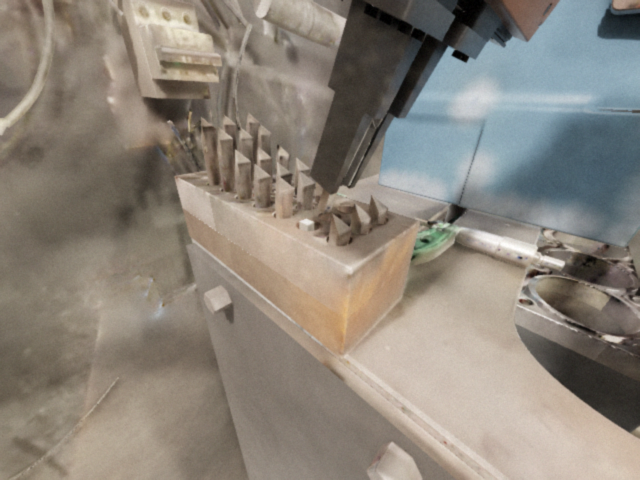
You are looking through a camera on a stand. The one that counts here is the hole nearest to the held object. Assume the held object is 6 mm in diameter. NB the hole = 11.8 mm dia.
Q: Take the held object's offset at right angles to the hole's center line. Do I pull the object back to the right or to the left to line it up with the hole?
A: right

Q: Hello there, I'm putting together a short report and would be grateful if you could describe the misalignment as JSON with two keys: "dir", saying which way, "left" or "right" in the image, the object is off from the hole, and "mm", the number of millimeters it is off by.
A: {"dir": "left", "mm": 3.1}

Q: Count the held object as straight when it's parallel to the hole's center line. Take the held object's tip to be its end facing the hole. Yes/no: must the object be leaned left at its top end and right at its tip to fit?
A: yes

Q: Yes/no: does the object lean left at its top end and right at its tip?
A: no

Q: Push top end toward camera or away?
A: away

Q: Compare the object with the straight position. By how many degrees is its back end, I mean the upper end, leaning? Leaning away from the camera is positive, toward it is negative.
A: -10.4°
